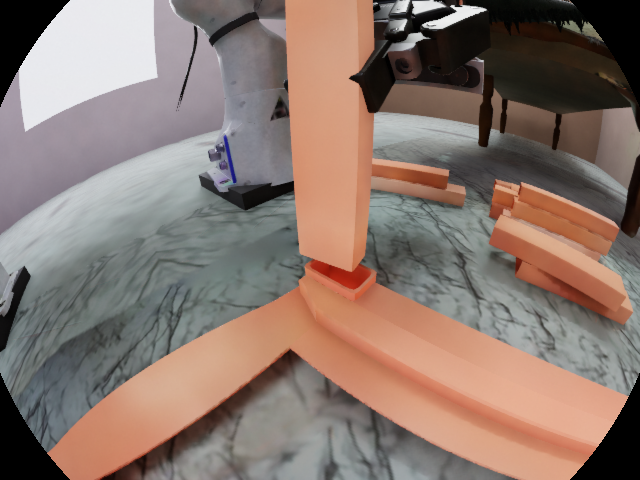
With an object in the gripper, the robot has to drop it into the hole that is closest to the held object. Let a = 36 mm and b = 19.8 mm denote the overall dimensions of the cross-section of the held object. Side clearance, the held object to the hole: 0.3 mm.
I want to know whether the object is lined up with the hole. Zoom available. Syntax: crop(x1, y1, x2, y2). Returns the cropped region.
crop(130, 40, 450, 360)
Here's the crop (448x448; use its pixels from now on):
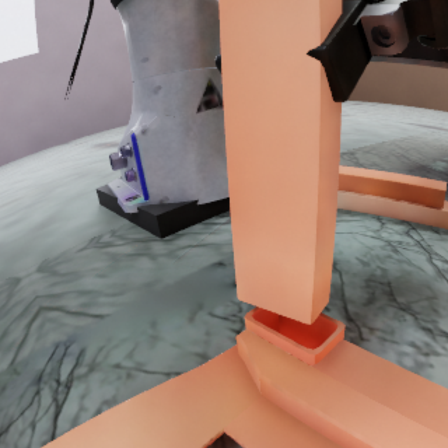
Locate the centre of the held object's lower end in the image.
[283, 299]
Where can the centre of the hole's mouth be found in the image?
[293, 321]
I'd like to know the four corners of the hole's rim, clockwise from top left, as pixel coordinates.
[247, 316], [277, 295], [341, 325], [314, 352]
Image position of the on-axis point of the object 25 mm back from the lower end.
[283, 247]
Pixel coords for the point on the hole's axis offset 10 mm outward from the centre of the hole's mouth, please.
[293, 303]
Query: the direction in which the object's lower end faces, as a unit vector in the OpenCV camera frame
[0.02, 0.84, 0.54]
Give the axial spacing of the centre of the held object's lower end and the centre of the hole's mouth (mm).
9.3
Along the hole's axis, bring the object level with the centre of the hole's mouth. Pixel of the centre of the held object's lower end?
[283, 315]
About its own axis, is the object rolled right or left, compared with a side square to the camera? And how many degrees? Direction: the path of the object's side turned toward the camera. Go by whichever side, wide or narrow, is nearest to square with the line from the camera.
29 degrees left
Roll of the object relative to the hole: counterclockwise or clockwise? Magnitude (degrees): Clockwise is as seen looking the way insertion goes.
11 degrees counterclockwise
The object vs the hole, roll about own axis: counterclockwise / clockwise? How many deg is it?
11 degrees counterclockwise
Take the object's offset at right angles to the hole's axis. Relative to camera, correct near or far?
Near
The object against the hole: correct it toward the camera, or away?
toward the camera
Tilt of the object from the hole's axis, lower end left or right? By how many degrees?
2 degrees left
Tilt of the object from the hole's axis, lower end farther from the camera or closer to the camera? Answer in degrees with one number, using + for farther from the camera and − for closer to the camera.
0
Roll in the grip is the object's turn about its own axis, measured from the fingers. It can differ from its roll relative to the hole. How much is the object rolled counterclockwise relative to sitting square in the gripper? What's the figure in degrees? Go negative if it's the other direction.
8
